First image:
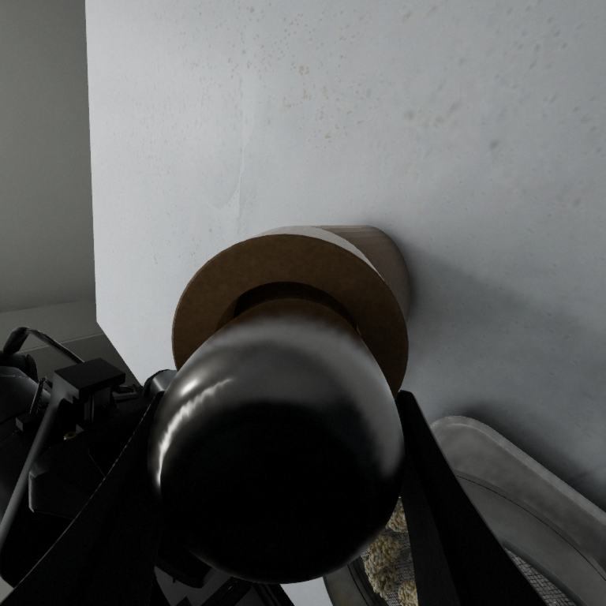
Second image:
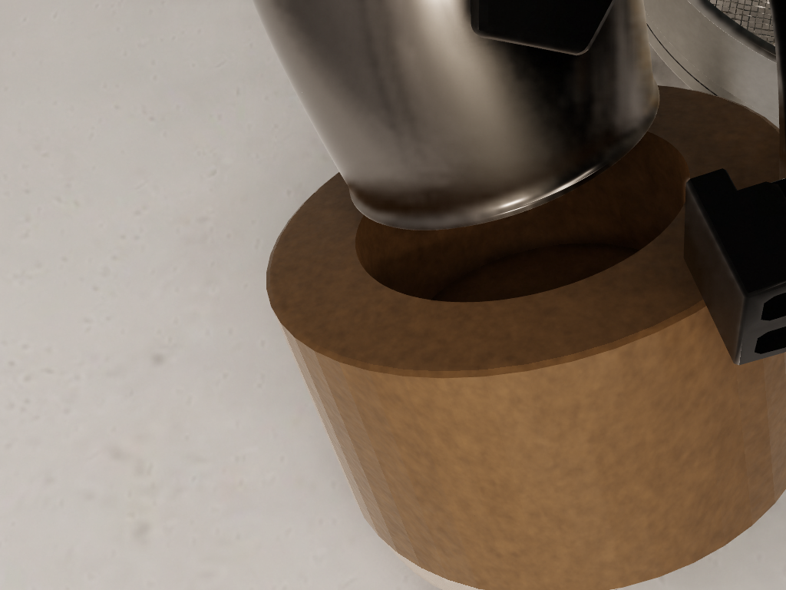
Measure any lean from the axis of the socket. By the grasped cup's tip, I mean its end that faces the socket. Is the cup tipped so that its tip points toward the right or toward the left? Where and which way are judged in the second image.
Its tip points toward the right.
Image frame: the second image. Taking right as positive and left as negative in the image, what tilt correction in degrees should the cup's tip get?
-5°
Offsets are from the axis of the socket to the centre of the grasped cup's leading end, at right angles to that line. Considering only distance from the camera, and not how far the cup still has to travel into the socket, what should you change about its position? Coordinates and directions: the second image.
Move it closer to the camera
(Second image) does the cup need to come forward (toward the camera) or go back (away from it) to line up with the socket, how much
forward, 3.8 mm
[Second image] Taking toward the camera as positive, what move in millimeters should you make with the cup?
3.8 mm
